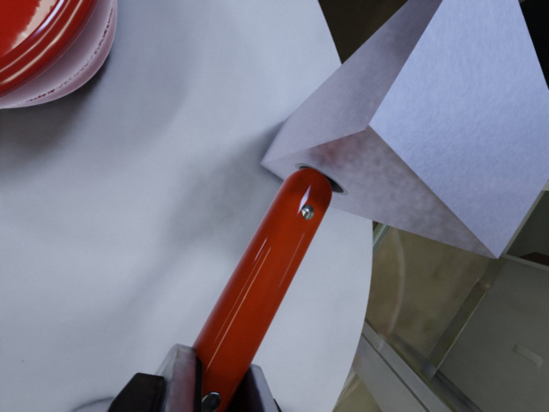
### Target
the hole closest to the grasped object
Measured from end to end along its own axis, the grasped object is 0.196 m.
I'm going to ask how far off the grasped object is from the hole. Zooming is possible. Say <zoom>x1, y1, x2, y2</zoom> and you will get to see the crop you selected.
<zoom>140, 50, 430, 340</zoom>
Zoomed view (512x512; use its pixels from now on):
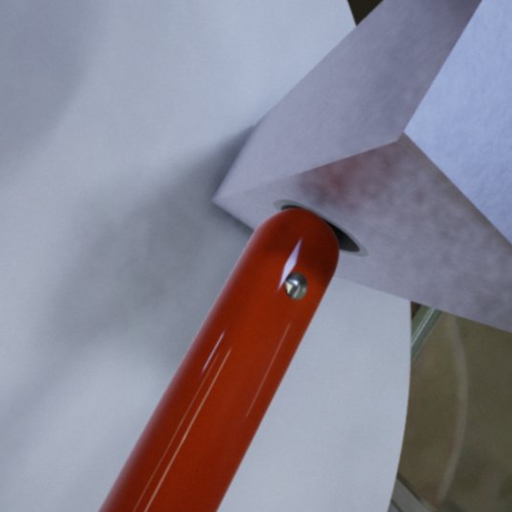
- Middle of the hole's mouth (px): [319, 229]
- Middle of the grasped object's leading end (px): [311, 219]
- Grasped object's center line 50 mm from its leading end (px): [182, 459]
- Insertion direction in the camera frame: [0.51, -0.86, -0.02]
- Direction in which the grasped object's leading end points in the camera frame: [0.49, -0.83, 0.27]
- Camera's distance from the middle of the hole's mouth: 7.9 cm
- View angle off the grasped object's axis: 58 degrees
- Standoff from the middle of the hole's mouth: 3 mm
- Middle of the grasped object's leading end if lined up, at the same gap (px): [312, 240]
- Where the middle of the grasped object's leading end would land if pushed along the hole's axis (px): [319, 206]
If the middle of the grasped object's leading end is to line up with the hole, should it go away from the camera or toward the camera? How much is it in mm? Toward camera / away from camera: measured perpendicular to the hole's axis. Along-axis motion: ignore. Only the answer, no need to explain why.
Away, 16 mm
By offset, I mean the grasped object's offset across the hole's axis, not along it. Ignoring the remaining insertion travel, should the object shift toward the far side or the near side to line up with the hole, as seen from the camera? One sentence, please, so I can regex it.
It should shift toward the far side.
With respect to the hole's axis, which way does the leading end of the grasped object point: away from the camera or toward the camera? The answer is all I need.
Away
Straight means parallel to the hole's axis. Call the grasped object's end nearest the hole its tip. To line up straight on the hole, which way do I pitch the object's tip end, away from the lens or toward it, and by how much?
Toward the lens, 17°
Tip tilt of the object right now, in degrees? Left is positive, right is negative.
+3°
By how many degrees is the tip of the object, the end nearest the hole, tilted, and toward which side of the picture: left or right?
3° to the left
